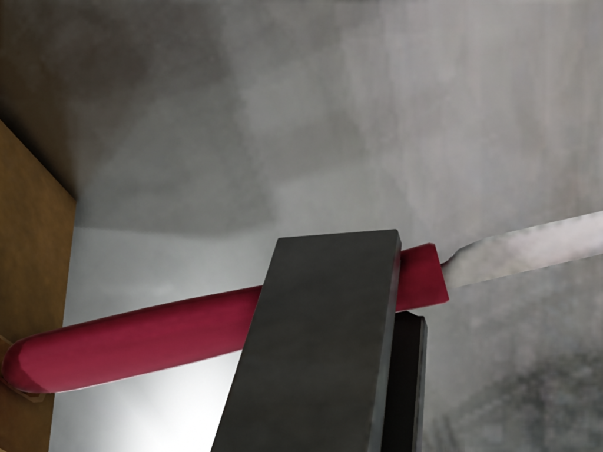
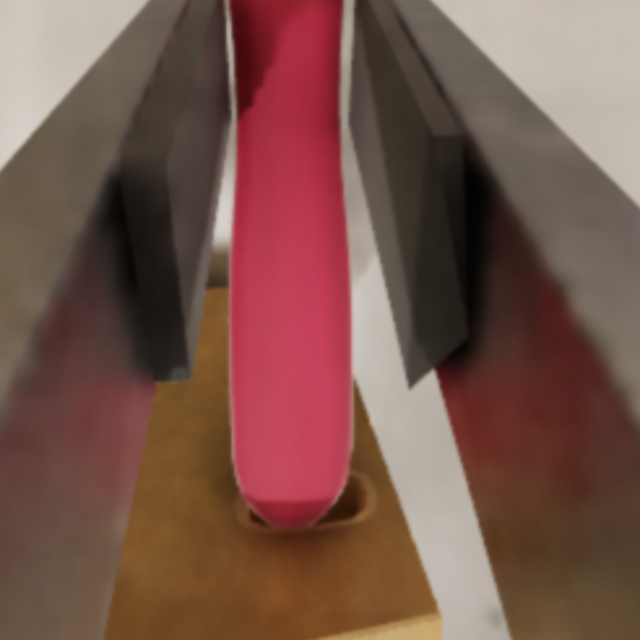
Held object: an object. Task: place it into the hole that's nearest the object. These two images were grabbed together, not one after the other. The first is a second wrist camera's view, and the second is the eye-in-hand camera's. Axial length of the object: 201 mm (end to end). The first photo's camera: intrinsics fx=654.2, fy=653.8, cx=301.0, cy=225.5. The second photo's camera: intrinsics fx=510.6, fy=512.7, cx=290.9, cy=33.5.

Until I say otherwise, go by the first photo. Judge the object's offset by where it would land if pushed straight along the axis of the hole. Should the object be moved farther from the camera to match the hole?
Yes
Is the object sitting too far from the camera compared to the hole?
No
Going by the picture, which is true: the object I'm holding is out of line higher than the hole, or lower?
lower
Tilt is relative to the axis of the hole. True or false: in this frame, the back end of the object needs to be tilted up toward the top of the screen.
True
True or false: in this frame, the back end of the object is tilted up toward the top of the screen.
False
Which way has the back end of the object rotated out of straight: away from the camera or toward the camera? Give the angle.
Toward the camera, 1.9°
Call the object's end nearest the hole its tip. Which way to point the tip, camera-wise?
Toward the camera.
